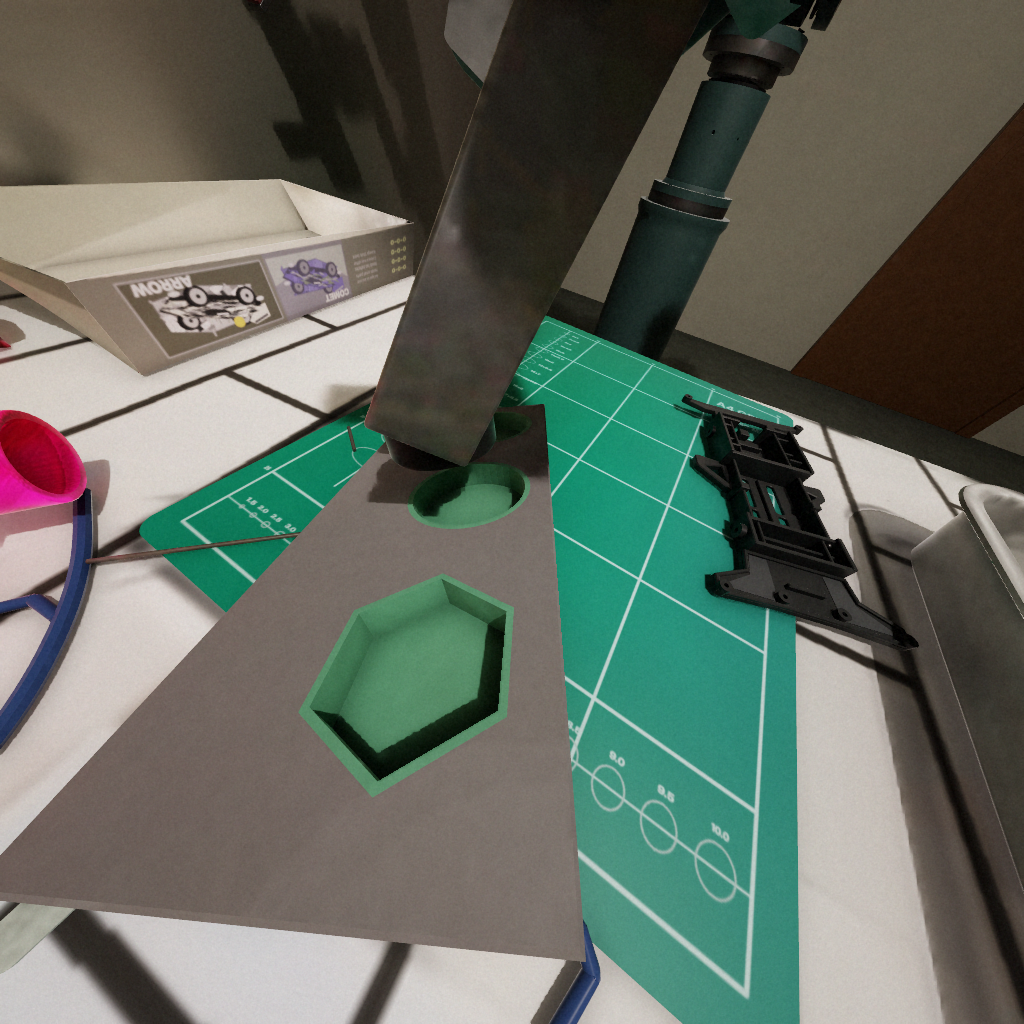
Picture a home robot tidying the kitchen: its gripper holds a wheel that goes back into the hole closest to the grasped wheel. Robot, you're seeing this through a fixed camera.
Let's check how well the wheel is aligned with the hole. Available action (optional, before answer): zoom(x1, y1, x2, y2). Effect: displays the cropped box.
zoom(340, 390, 580, 630)
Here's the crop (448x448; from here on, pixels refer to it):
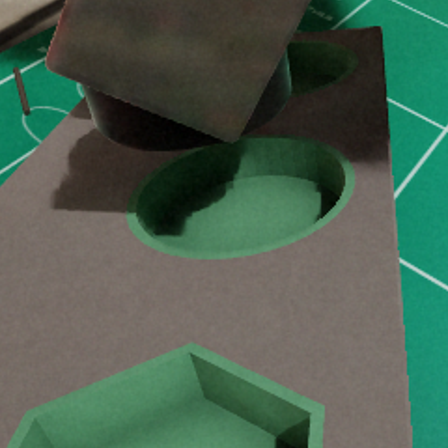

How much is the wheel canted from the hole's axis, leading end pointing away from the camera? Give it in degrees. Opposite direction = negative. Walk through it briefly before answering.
If it were straight, the wheel would be seen about 68° from end-on
It's seen about 69° from end-on
Its tail end leans 69 - 68 = 1° away from the camera, so its leading end points towards the camera
So: -1
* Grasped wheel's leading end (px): [196, 107]
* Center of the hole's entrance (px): [241, 186]
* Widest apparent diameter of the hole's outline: 212 px
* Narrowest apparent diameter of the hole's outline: 108 px
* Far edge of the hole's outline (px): [229, 141]
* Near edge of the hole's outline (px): [257, 246]
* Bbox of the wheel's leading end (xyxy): [98, 72, 292, 154]
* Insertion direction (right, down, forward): [0.10, 0.81, 0.58]
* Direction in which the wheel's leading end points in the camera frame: [0.10, 0.82, 0.57]
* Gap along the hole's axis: 12.4 mm
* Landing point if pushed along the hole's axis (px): [217, 191]
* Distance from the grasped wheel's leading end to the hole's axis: 3.4 mm
